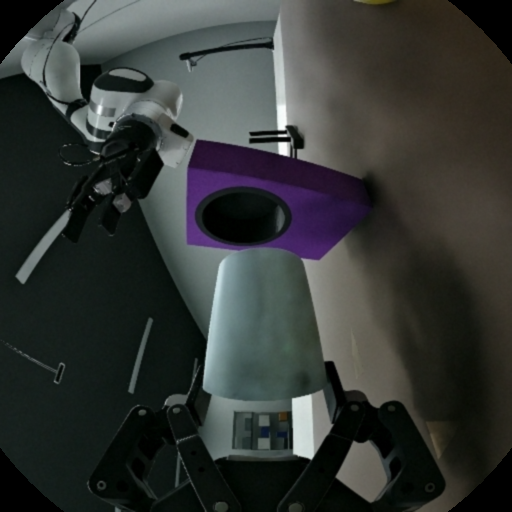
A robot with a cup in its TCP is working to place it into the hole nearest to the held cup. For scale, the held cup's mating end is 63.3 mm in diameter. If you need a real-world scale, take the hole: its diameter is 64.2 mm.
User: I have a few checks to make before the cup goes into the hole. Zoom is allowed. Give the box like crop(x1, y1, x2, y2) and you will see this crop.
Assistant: crop(50, 90, 360, 400)
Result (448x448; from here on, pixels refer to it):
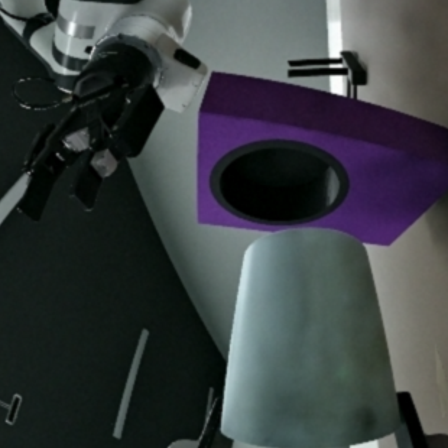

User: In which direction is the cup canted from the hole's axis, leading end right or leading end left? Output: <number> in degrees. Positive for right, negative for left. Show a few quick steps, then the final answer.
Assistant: Leading end at [305, 248]
50 mm back along its center line: [308, 355]
If it were straight, that would be at [308, 354]
The difference has a component of 1.3 px right
At about 2.33 px/mm, that's 1.3 / 2.33 = 0.6 mm
Its rear end leans asin(0.6 / 50) = 1° that way, so its leading end points left
Answer: -1

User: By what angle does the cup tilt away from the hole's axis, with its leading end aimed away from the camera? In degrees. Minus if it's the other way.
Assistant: -5

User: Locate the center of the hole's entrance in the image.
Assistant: [279, 189]

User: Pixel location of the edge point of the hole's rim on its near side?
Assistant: [276, 147]

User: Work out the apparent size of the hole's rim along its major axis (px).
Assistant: 120 px

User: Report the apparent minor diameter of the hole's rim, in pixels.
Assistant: 73 px

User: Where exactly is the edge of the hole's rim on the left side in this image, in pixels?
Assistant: [220, 190]

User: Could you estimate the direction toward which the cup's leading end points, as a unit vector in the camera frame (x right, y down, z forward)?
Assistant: [-0.02, -0.92, 0.39]

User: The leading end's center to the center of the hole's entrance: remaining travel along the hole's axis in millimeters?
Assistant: 35.7 mm

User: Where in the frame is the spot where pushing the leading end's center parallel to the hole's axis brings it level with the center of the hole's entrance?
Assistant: [304, 189]
